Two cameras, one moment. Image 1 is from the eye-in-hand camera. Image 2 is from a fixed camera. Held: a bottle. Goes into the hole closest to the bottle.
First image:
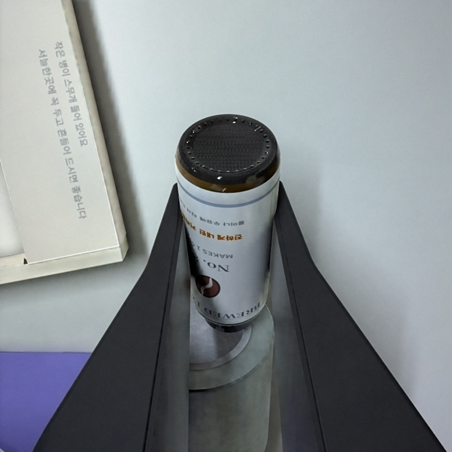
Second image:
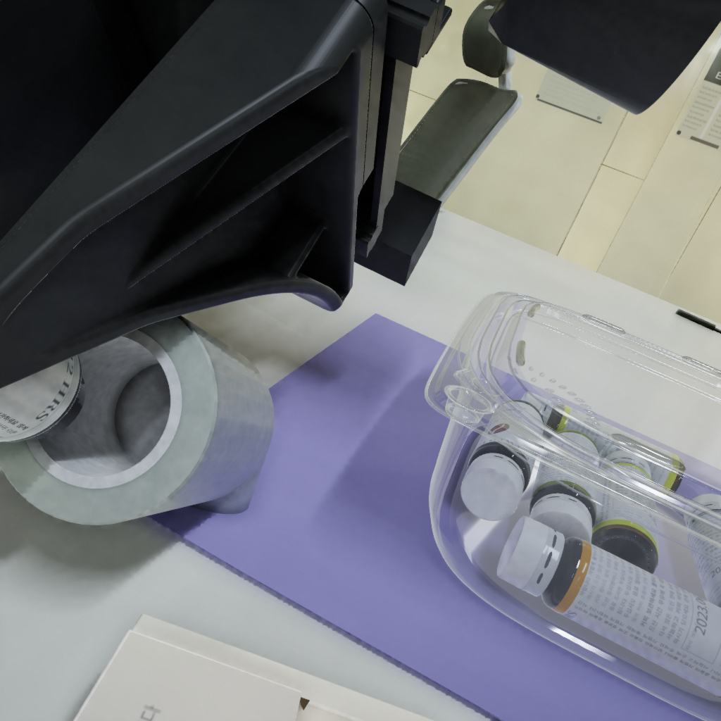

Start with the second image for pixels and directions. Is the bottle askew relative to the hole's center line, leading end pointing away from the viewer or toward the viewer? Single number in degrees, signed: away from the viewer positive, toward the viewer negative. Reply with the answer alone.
4
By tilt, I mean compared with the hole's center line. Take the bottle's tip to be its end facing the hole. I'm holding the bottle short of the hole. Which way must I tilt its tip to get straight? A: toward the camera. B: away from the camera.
A
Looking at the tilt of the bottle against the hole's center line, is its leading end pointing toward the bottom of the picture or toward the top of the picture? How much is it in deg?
13° down
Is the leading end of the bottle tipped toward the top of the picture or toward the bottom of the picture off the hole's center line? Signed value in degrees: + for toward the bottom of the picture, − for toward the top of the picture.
13
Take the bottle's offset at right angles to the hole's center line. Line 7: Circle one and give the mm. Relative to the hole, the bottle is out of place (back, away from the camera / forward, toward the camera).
Back, away from the camera, 10.8 mm
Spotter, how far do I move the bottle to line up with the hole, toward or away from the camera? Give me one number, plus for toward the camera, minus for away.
+10.8 mm
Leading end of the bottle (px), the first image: (229, 308)
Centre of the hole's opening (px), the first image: (198, 325)
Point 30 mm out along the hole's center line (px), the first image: (193, 255)
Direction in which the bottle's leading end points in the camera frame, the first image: [0.01, 0.64, 0.77]
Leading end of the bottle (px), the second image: (41, 396)
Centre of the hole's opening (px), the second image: (100, 404)
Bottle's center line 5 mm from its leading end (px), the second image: (29, 389)
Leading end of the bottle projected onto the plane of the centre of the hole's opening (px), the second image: (51, 398)
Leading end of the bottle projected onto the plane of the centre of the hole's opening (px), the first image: (229, 316)
